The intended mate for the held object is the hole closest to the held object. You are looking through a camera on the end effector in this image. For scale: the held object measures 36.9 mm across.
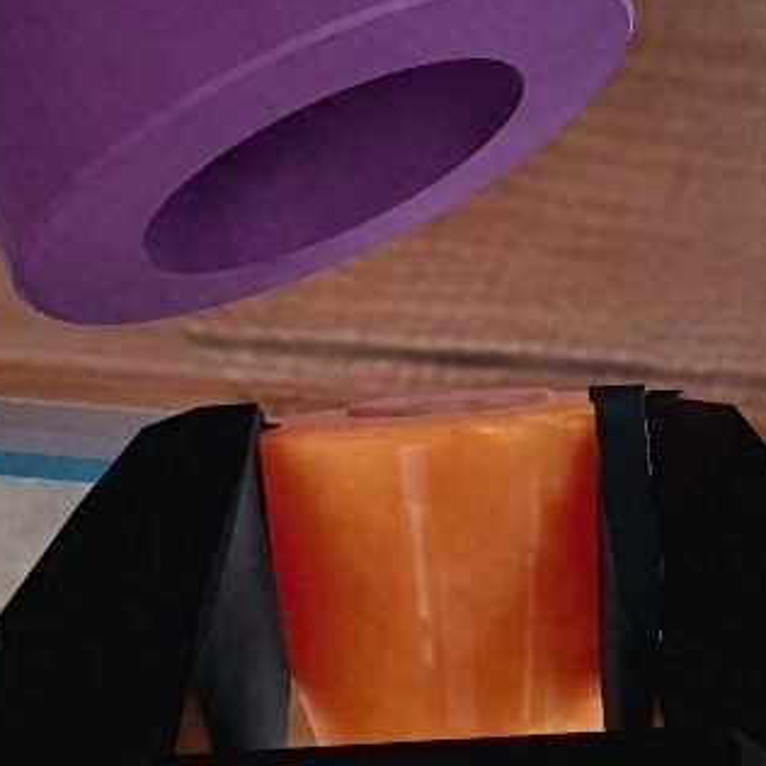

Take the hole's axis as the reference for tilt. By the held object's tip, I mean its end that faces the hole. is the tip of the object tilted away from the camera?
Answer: no
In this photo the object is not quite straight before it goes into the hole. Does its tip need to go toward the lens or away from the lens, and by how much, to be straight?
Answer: Away from the lens, 10.6°
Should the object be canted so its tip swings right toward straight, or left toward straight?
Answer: Left
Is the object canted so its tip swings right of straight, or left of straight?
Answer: Right
